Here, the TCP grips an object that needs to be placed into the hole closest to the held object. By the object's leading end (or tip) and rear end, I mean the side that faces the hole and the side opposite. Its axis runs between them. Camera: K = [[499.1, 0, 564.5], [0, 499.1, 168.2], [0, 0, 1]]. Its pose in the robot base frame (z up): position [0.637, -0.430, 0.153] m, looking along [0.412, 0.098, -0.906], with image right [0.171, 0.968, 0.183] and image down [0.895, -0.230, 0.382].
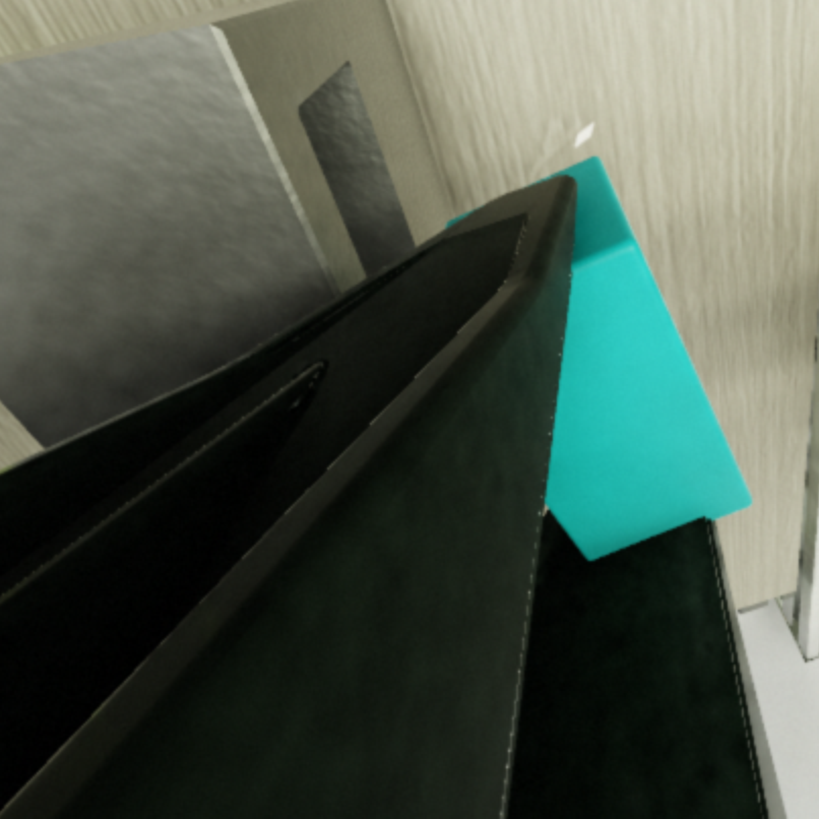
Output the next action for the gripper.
Tilt the object's rear end 8° toward the bottom of the picture and 12° away from the viewer, pivoting on its leading end. Move the object 28.8 mm toward the top of the picture and 5.0 mm away from the viewer. Then push it straight in.
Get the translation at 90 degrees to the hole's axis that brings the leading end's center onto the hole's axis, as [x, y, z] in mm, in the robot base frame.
[-20.2, 0.0, -21.1]
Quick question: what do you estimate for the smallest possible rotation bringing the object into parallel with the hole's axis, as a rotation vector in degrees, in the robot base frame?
[-5, 0, -14]
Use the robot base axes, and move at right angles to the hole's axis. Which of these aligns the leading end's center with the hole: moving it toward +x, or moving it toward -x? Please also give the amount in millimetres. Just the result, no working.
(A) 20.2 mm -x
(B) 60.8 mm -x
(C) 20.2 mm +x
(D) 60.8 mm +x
A
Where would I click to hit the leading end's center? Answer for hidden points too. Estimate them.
[515, 391]
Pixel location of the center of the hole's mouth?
[387, 235]
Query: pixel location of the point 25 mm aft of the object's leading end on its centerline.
[667, 328]
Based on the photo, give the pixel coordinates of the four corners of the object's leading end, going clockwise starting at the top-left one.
[443, 220], [572, 421], [591, 570], [414, 335]
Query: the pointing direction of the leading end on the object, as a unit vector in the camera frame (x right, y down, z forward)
[-0.91, 0.41, 0.08]
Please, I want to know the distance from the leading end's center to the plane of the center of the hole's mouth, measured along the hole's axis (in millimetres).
16.1 mm
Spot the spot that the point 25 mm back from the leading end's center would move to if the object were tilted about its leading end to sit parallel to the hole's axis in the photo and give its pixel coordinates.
[671, 347]
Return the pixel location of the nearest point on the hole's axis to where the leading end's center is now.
[479, 213]
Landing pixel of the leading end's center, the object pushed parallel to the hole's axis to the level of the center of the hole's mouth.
[410, 420]
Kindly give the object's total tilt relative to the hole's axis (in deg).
15°
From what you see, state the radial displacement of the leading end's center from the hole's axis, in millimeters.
29.2 mm
